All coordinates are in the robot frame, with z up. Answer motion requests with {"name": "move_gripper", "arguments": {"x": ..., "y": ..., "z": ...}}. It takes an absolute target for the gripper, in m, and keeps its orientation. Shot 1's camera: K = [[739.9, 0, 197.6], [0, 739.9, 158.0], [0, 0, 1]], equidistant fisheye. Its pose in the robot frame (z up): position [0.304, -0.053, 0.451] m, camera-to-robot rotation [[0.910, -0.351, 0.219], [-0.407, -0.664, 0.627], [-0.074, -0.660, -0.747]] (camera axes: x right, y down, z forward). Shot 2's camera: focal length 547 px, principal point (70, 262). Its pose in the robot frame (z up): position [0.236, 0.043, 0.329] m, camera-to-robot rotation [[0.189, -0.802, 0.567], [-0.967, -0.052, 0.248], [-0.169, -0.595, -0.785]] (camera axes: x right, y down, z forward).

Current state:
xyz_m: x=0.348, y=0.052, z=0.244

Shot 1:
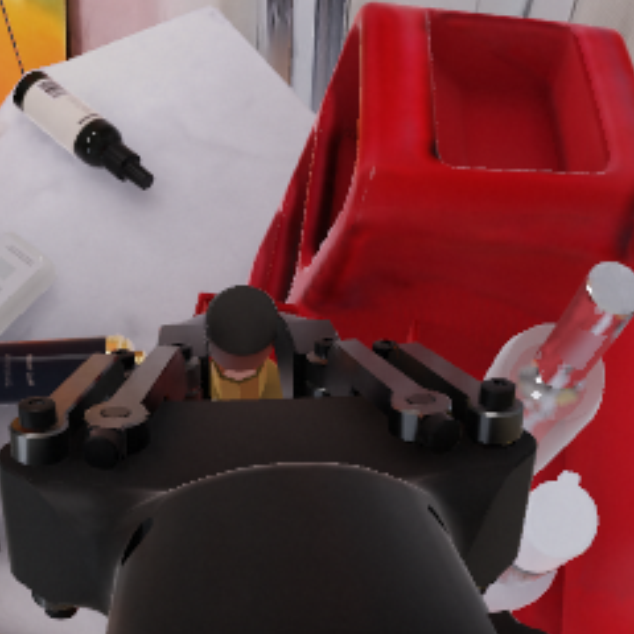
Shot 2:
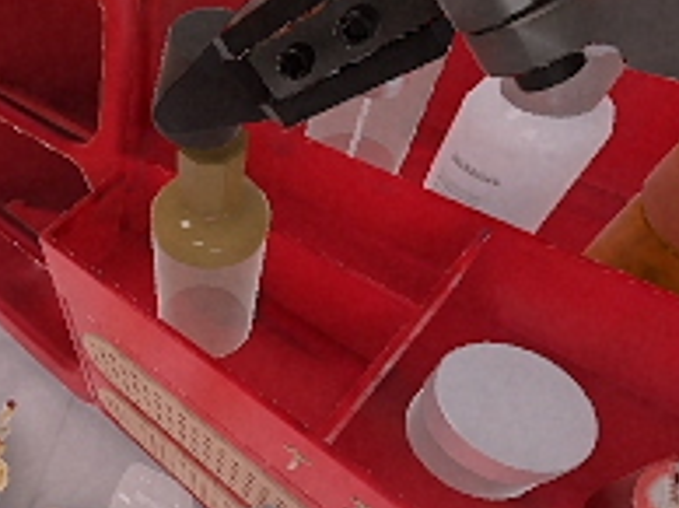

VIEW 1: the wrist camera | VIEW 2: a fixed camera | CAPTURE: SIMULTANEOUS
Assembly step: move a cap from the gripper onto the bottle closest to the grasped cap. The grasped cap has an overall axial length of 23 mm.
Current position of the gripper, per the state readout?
x=0.348, y=0.052, z=0.244
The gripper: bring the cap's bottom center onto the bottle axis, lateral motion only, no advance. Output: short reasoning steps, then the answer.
Now at x=0.348, y=0.052, z=0.244
Move by x=-0.003, y=-0.004, z=0.000
x: 0.348 - 0.003 = 0.345
y: 0.052 - 0.004 = 0.048
z: 0.244 + 0.000 = 0.244
Answer: {"name": "move_gripper", "arguments": {"x": 0.345, "y": 0.048, "z": 0.244}}
